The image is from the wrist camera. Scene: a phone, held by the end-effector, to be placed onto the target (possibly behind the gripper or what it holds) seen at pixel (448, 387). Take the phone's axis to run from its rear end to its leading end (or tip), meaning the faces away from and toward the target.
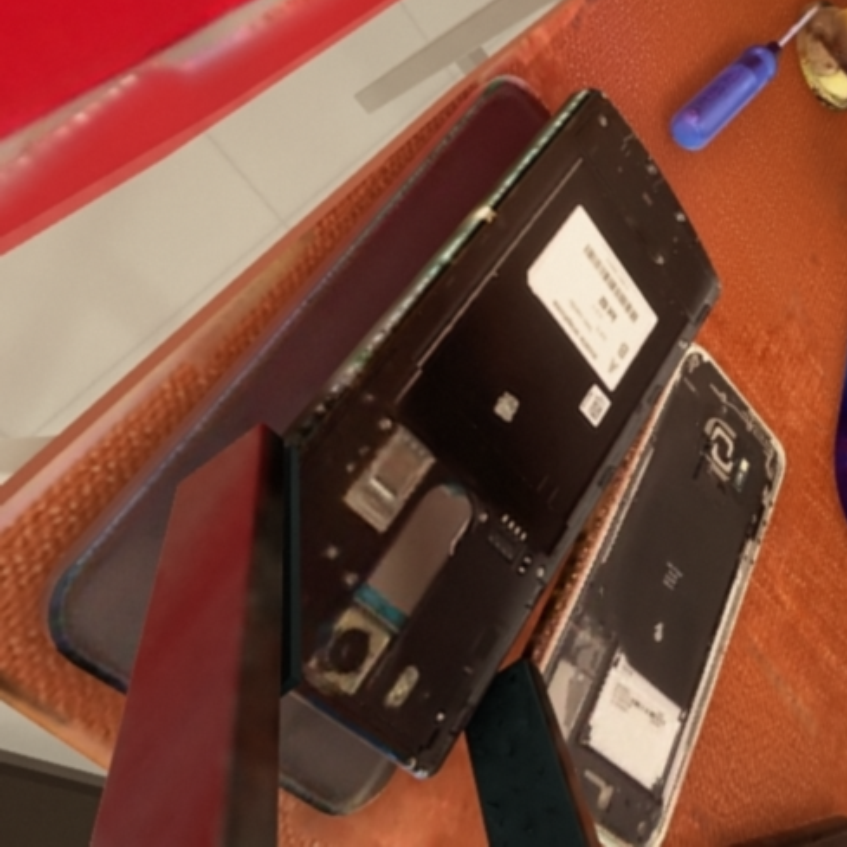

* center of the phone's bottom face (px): (502, 393)
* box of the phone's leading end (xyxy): [145, 81, 705, 767]
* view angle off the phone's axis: 39°
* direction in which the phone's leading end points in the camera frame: [-0.67, 0.00, 0.75]
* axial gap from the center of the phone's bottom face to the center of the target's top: 13 mm
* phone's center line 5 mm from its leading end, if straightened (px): (515, 392)
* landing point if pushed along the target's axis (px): (472, 396)

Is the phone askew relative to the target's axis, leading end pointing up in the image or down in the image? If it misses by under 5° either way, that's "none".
up

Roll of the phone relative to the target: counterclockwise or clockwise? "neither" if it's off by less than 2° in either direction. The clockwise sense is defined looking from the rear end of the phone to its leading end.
neither

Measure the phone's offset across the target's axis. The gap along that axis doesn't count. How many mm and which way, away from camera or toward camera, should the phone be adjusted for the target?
7 mm toward the camera.

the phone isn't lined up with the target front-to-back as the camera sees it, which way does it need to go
forward, toward the camera
